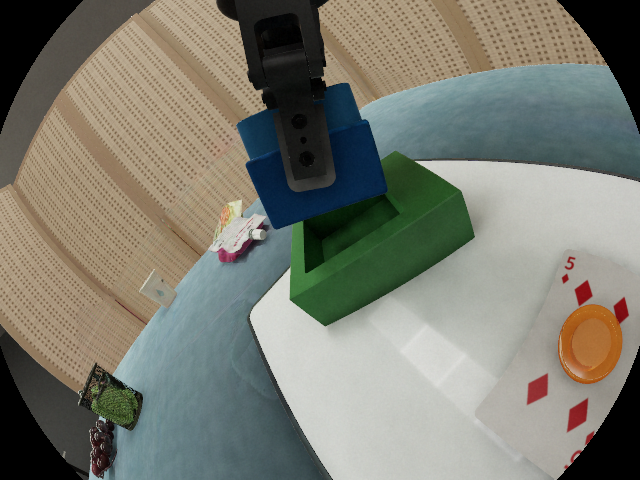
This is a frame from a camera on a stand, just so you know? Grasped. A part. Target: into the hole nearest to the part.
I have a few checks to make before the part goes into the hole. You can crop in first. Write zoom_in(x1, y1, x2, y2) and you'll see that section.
zoom_in(280, 120, 490, 330)
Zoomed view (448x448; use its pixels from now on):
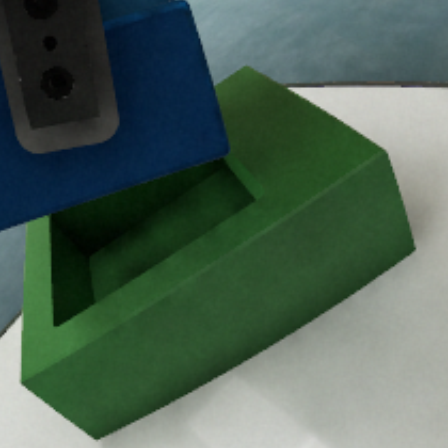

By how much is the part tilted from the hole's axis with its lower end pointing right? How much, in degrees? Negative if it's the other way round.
-18

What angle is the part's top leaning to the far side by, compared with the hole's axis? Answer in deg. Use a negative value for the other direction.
5

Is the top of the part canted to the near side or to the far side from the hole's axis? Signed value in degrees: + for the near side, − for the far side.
-5

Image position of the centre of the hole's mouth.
[135, 205]

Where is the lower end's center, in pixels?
[101, 161]

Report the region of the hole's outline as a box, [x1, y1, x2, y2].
[49, 113, 267, 329]

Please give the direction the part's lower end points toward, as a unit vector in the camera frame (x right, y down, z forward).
[0.33, 0.84, 0.43]

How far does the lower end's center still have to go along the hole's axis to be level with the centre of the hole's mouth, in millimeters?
18.3 mm

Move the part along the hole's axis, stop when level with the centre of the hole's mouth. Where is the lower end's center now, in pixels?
[135, 204]
